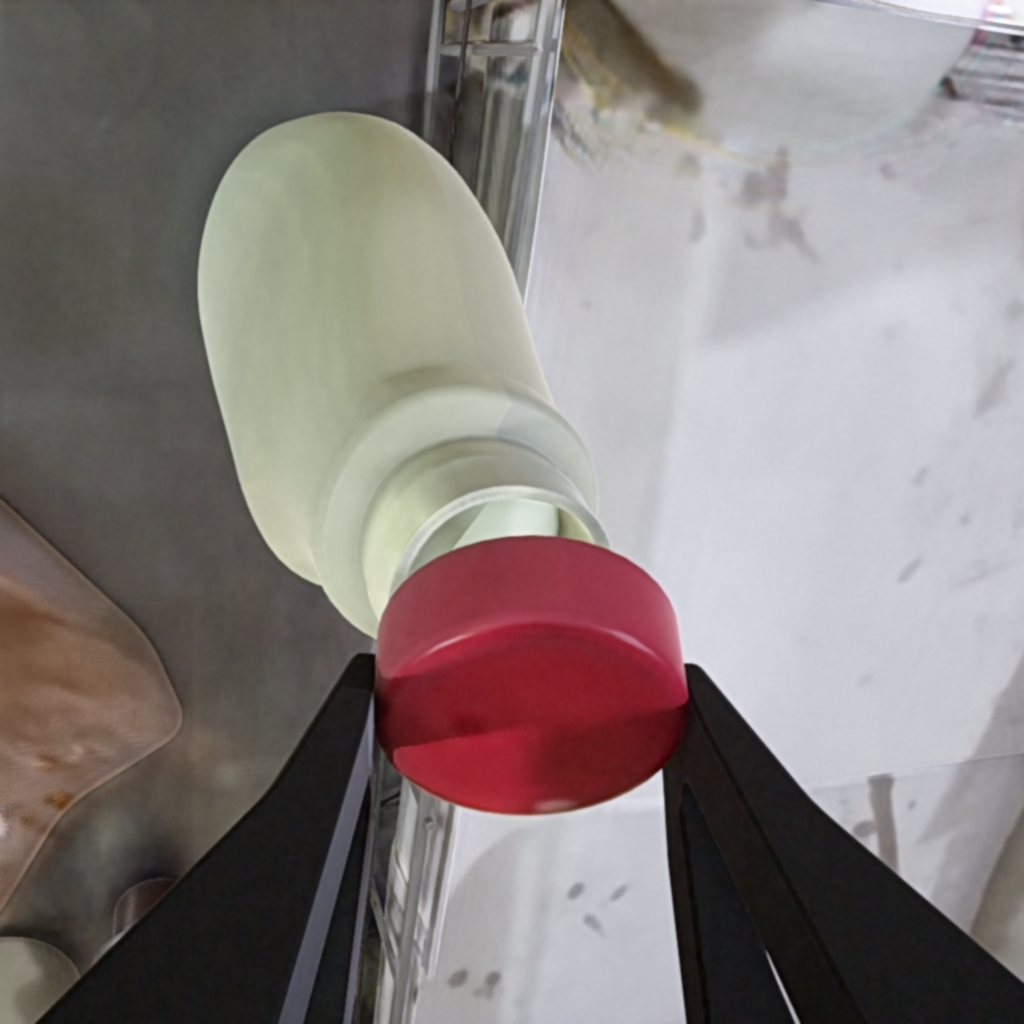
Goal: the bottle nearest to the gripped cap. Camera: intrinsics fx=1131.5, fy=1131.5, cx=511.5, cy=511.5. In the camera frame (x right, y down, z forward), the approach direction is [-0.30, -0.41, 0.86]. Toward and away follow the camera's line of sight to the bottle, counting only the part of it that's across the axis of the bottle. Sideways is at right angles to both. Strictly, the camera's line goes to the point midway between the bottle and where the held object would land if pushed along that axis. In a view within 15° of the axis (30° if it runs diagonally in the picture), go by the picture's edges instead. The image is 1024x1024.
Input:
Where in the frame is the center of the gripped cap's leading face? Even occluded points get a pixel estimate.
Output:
(527, 644)

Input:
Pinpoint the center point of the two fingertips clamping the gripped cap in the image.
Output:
(524, 691)

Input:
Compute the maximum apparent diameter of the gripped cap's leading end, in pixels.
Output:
301

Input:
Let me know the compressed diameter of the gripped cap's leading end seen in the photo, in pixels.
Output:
201

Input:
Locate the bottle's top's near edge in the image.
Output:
(448, 504)

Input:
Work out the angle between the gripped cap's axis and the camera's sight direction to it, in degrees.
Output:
48

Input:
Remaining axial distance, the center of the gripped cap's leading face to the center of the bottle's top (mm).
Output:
13.5 mm

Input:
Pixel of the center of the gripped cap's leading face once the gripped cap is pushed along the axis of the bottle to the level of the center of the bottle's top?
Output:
(497, 593)

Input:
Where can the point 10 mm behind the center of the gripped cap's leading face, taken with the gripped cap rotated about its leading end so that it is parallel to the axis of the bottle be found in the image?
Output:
(554, 686)

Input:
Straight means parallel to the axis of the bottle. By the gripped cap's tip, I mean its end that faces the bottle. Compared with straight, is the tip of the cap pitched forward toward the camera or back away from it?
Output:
The tip is pitched forward toward the camera.

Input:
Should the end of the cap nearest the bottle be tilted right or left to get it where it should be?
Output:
left

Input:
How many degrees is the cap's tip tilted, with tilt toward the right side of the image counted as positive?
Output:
22°

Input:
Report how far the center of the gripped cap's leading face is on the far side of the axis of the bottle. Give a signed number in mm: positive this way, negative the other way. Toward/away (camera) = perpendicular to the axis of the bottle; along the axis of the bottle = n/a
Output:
-0.6

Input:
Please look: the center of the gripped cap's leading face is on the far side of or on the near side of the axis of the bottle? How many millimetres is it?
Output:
0.6 mm to the near side
